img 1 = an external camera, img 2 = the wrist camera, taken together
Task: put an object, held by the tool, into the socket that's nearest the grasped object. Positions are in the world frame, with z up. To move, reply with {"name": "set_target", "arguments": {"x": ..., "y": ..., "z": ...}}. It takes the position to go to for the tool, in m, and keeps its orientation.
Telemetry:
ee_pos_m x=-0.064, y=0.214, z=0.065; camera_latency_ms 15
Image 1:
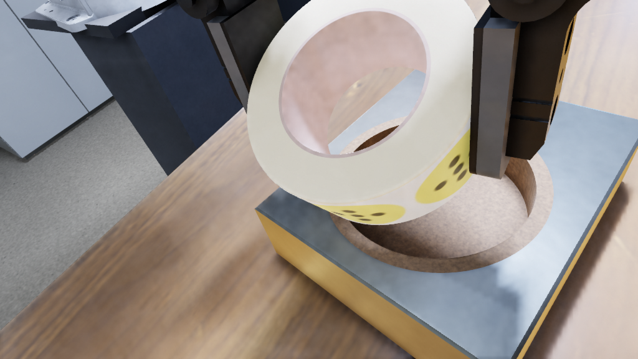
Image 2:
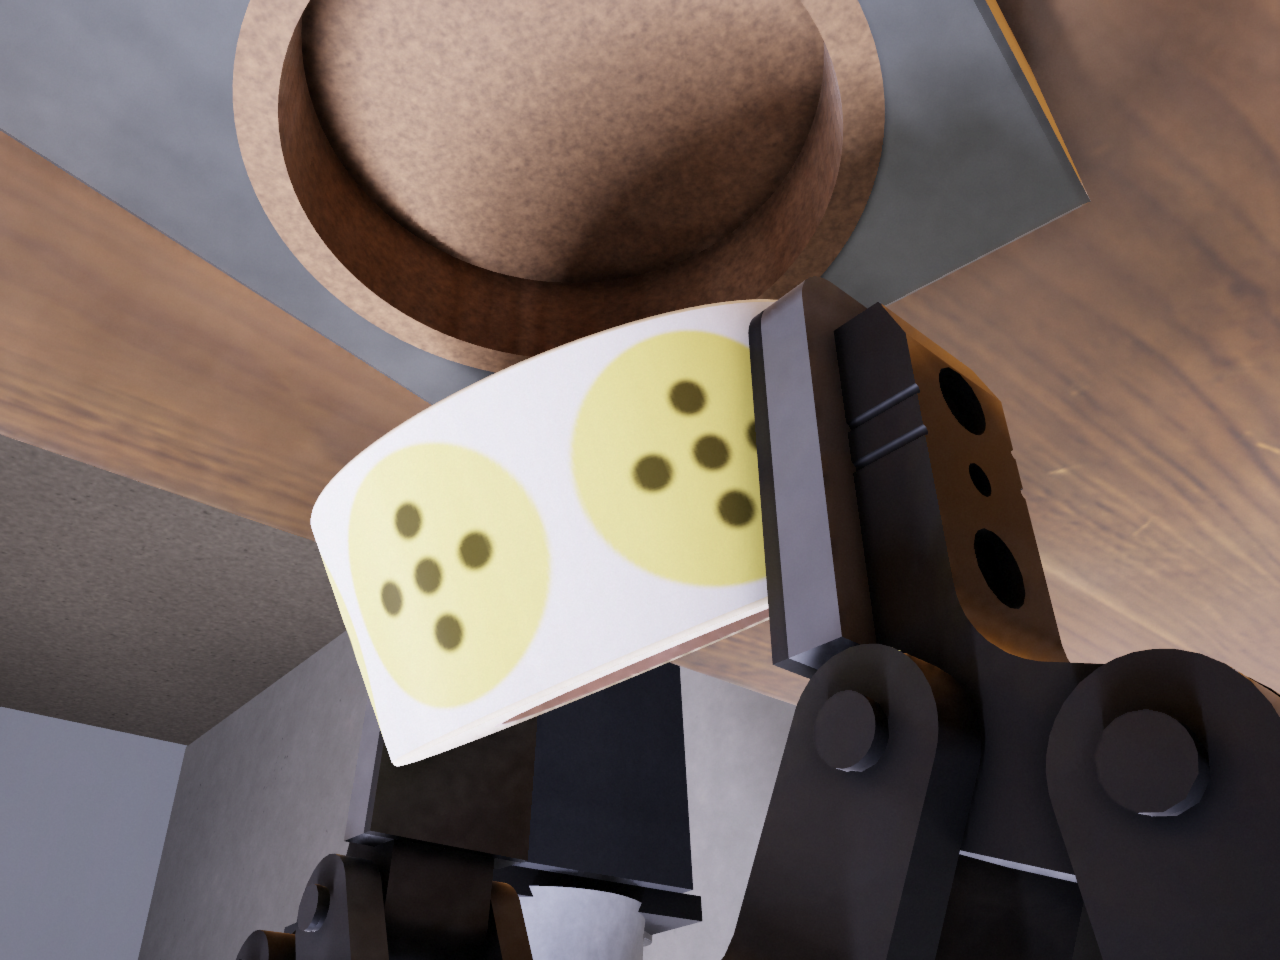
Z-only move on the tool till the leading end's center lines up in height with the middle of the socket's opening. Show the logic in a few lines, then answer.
Now at x=-0.064, y=0.214, z=0.065
Move by x=0.000, y=0.000, z=-0.030
x: -0.064 + 0.000 = -0.064
y: 0.214 + 0.000 = 0.214
z: 0.065 - 0.030 = 0.035
Answer: {"name": "set_target", "arguments": {"x": -0.064, "y": 0.214, "z": 0.035}}
